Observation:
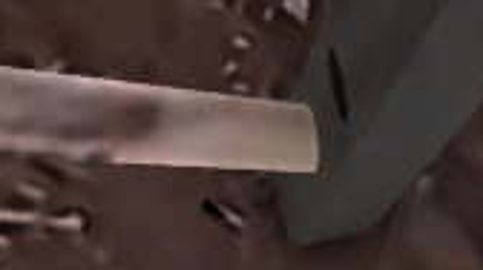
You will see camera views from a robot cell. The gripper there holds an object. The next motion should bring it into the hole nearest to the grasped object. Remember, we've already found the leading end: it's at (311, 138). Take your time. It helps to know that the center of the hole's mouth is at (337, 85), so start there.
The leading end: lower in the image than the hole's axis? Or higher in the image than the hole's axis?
Lower
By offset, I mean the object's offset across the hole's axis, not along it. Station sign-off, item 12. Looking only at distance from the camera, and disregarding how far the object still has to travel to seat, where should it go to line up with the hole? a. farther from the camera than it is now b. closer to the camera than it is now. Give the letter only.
a
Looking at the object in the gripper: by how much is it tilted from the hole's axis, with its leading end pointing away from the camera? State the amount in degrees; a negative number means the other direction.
14
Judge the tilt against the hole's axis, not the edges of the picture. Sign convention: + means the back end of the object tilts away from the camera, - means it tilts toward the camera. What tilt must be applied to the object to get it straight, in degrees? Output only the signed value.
+14
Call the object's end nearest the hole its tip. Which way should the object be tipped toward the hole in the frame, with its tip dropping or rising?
rising
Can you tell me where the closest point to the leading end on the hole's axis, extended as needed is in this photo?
(296, 89)
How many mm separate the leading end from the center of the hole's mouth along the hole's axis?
8.7 mm
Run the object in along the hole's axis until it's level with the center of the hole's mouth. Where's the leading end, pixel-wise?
(353, 132)
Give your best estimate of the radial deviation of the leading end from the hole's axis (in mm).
11.4 mm
